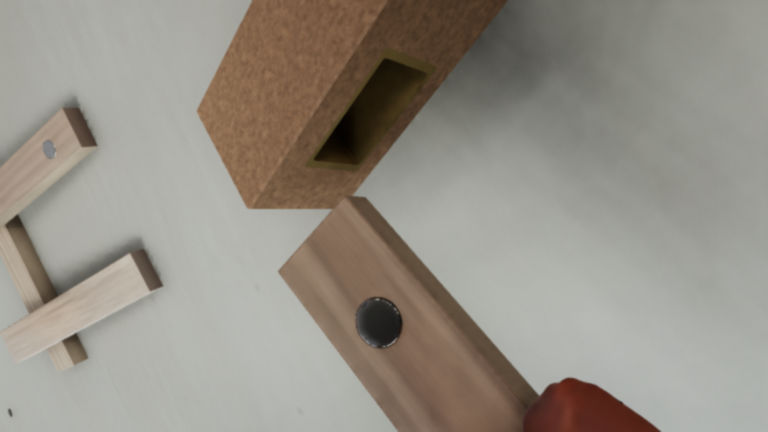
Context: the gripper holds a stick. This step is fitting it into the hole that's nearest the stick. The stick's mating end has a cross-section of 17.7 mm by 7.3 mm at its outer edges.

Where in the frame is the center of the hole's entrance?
(370, 117)

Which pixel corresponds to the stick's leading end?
(321, 233)

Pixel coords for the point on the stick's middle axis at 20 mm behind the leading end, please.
(399, 328)

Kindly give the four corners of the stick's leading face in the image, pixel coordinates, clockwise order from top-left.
(344, 194), (365, 196), (300, 266), (275, 270)

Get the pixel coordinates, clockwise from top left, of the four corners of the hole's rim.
(384, 57), (428, 73), (358, 165), (312, 160)

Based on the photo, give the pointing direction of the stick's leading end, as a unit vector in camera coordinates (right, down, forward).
[-0.63, -0.72, 0.29]

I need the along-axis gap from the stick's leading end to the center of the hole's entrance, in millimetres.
13.0

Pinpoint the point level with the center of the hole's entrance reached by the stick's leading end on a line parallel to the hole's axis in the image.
(287, 176)

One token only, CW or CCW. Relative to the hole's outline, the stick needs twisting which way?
CCW

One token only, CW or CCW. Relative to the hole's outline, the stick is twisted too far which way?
CW

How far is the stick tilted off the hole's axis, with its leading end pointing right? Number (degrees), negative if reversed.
-7

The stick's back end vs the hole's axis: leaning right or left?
right

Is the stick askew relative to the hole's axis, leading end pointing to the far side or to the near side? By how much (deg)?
8° to the near side

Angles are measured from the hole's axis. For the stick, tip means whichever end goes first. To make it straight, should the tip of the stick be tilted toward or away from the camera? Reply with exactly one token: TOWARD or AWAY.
AWAY

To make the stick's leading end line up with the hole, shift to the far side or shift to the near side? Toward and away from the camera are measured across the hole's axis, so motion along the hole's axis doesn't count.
near side
